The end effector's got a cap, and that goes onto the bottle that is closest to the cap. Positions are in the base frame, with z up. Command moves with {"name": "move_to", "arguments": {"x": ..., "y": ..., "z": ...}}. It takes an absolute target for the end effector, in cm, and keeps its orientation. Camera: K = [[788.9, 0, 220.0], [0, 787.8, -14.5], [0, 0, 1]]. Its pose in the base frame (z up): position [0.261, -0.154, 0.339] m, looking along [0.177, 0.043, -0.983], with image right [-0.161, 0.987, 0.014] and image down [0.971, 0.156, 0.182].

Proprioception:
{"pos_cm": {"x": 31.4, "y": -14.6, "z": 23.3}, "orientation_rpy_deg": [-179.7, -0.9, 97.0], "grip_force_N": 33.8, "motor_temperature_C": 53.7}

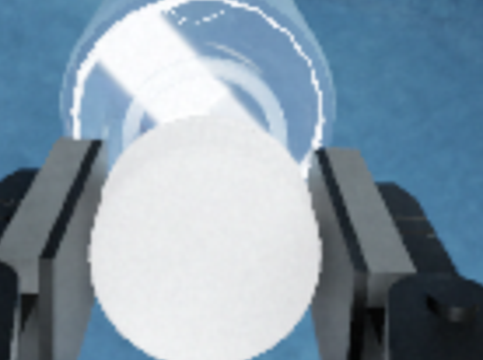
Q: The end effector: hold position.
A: {"name": "move_to", "arguments": {"x": 31.4, "y": -14.6, "z": 23.3}}
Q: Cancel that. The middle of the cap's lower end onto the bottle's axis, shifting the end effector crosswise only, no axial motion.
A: {"name": "move_to", "arguments": {"x": 31.4, "y": -14.6, "z": 23.3}}
